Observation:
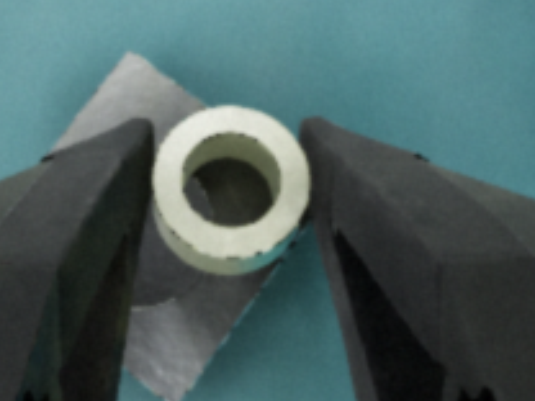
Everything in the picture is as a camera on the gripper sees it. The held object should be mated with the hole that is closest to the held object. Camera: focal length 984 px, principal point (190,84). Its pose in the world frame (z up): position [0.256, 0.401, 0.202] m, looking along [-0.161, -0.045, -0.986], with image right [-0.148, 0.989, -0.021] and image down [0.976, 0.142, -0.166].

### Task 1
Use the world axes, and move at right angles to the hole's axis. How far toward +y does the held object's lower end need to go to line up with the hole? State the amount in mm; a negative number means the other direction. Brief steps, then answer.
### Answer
Move to the right ≈ -15.8 mm, along [-0.15, 0.99, 0.00]
Move toward the bottom of the picture ≈ 4.5 mm, along [0.99, 0.15, 0.00]
y: -15.8 × 0.99 + 4.5 × 0.15 = -15.0 mm
Answer: -15.0
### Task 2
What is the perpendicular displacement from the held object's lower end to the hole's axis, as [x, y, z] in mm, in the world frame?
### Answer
[6.8, -15.0, 0.0]
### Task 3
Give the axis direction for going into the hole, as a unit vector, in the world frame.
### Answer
[0.00, 0.00, -1.00]
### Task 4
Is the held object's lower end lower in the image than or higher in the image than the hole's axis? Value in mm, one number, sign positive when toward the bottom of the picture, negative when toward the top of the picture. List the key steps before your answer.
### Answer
Leading end at (227,200), hole at (135,229)
Gap along the axis ≈ 5.7 mm
Pushed straight in, it lands at (226,202)
Its miss has a component of 26.4 px toward the top of the picture
Scale that way ≈ 5.83 px/mm
Offset = 26.4 / 5.83 = 4.5 mm
Answer: -4.5
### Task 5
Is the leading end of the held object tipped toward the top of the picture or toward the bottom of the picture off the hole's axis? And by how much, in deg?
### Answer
14° down
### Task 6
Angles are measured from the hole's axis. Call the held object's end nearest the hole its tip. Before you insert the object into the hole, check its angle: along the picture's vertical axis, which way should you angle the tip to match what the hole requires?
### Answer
Up
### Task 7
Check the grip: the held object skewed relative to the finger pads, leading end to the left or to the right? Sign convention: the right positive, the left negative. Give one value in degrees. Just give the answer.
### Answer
-1
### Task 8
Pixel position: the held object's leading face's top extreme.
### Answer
(225,130)
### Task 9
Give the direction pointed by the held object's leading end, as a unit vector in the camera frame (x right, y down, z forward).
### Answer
[-0.02, 0.39, 0.92]
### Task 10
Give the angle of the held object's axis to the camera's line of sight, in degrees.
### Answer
17
